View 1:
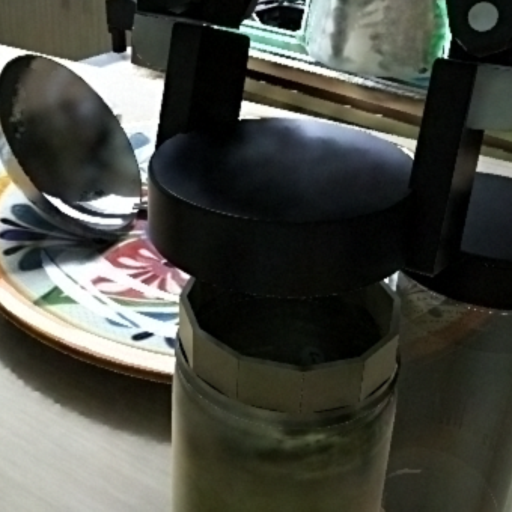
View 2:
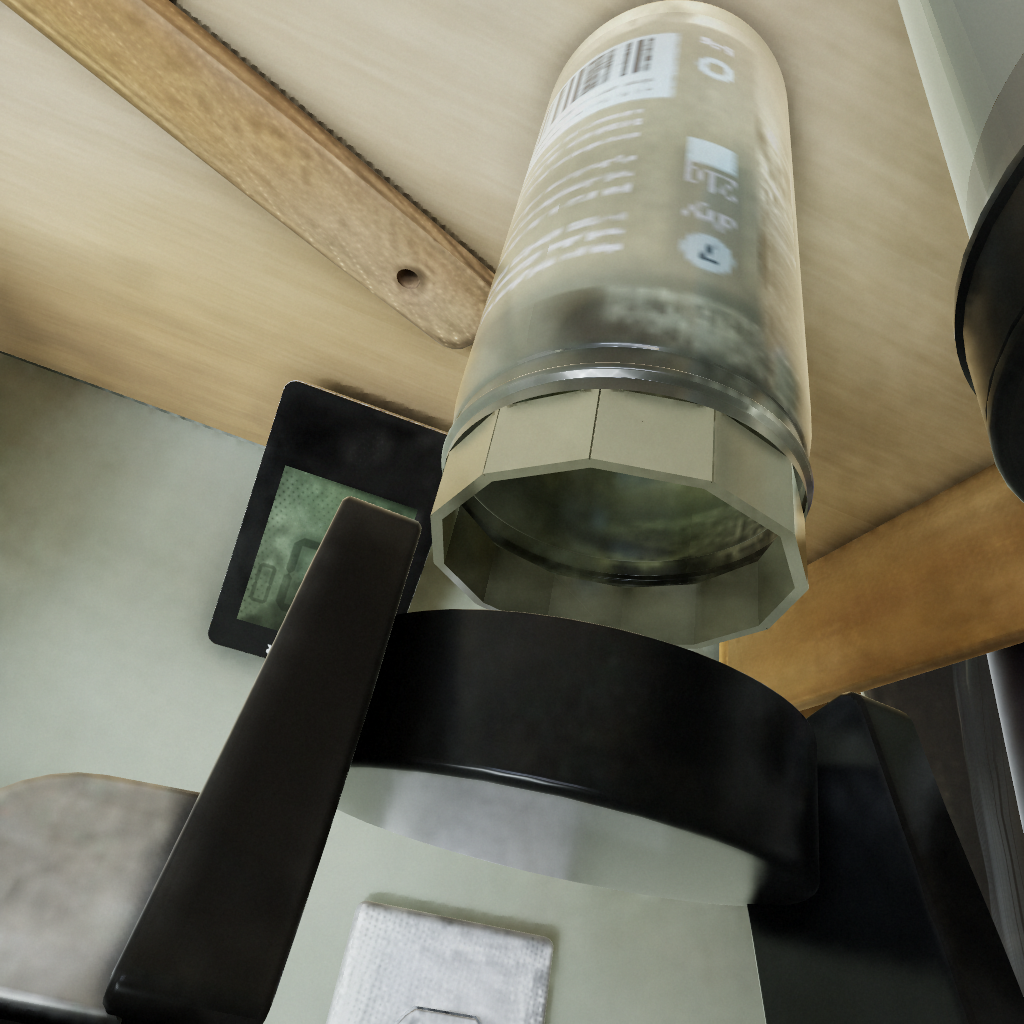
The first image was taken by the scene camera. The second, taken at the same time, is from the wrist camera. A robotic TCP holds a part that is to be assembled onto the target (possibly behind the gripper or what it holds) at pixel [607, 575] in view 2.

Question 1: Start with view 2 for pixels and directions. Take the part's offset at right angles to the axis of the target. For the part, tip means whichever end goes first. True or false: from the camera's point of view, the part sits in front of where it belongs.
False
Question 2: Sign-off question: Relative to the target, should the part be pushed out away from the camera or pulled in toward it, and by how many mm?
In toward the camera, 1.7 mm
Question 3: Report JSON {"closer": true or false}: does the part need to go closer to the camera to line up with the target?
{"closer": true}
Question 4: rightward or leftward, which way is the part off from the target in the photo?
leftward
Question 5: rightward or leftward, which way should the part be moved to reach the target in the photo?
rightward
